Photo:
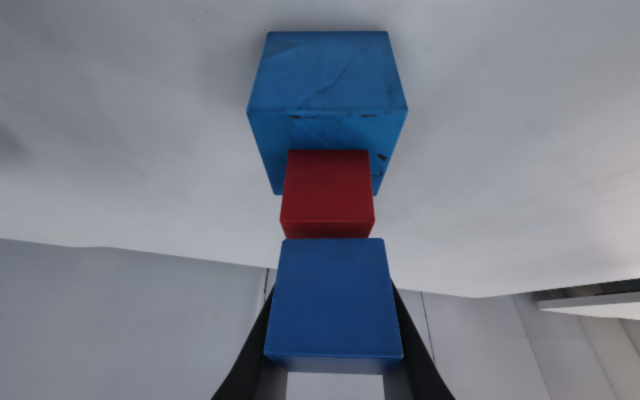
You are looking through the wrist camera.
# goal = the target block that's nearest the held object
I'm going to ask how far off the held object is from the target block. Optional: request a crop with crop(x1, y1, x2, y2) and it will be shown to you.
crop(160, 170, 390, 400)
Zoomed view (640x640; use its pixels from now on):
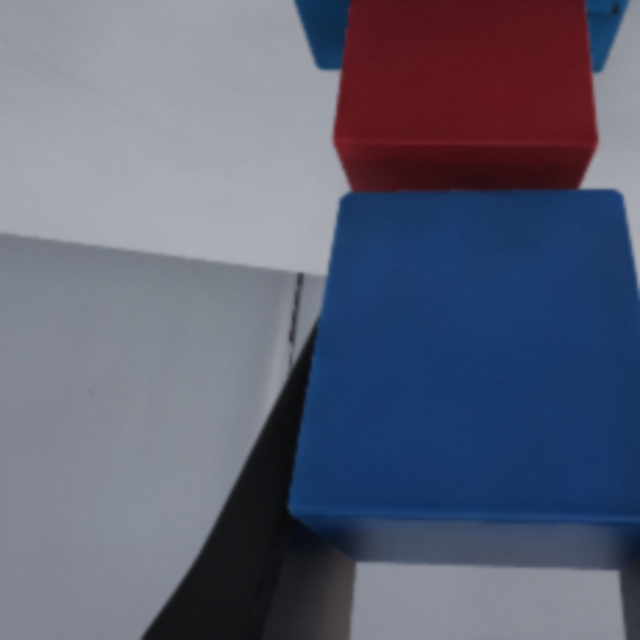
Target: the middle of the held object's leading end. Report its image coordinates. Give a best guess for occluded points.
[482, 254]
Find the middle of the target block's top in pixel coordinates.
[463, 195]
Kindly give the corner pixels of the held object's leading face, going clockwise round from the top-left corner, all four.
[338, 189], [623, 185], [595, 305], [379, 305]
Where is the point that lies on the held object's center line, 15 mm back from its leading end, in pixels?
[483, 386]
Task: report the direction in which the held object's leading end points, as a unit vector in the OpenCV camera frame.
[0.03, -0.74, 0.67]
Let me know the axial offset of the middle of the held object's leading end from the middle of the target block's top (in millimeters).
7.3 mm
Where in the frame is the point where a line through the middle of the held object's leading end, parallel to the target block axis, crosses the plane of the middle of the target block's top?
[482, 196]
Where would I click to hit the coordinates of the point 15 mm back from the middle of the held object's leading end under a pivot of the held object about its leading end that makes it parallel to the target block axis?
[483, 392]
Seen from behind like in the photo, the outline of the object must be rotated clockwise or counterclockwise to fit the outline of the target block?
clockwise
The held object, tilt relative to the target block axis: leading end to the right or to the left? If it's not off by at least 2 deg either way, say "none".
none
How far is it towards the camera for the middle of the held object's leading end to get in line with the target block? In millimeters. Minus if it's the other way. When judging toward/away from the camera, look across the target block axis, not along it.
+0.2
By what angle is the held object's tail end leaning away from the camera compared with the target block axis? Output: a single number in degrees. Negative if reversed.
-12
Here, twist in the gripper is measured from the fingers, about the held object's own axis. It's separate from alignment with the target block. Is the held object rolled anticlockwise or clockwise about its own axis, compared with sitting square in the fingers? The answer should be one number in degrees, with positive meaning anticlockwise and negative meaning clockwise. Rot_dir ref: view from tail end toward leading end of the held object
+1
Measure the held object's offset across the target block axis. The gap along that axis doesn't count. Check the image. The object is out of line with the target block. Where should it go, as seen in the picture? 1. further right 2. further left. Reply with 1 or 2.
2
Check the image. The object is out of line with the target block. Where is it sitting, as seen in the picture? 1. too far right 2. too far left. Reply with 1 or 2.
1
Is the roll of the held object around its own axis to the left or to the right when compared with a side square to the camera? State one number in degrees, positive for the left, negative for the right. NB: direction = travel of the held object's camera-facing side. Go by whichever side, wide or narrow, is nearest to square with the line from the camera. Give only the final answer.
+2
